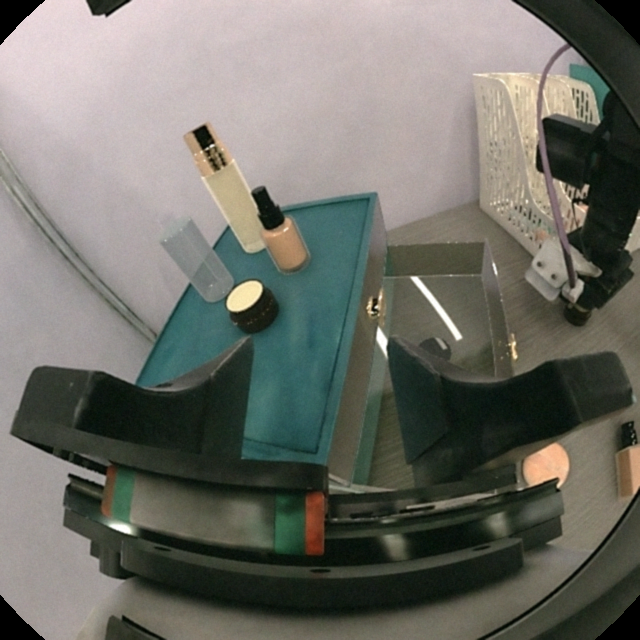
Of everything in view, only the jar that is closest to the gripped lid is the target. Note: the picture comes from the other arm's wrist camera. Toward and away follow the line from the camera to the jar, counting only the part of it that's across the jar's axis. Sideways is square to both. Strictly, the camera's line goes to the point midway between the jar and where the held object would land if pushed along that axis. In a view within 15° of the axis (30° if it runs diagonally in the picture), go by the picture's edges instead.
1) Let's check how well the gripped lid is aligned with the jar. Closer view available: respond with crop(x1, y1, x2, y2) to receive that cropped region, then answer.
crop(540, 260, 640, 360)
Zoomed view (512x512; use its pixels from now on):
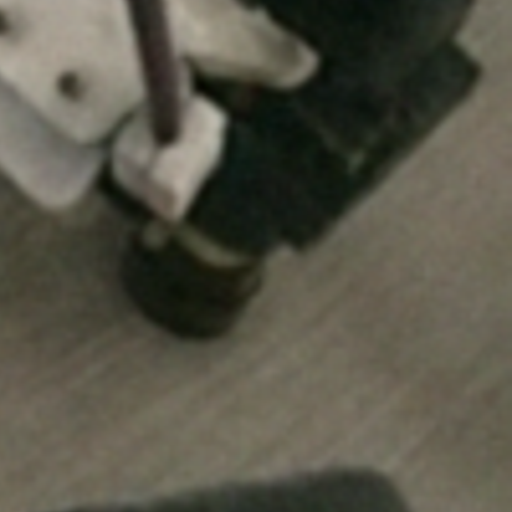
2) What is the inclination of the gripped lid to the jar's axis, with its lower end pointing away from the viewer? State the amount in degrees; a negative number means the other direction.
-5
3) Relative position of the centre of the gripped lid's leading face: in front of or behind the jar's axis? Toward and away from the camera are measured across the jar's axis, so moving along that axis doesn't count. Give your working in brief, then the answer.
Lower end at [226, 195], jar at [214, 214]
Gap along the axis ≈ 5.3 mm
Pushed straight on, it lands at [220, 207]
Its miss has a component of 9.3 px away from the viewer
Scale that way ≈ 2.32 px/mm
Offset = 9.3 / 2.32 = 4.0 mm
=> behind
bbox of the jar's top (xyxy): [154, 160, 272, 271]
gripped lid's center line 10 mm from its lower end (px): [240, 169]
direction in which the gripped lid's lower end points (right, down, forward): [0.23, 0.63, 0.74]
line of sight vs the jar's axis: 48 degrees
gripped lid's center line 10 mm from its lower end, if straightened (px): [238, 170]
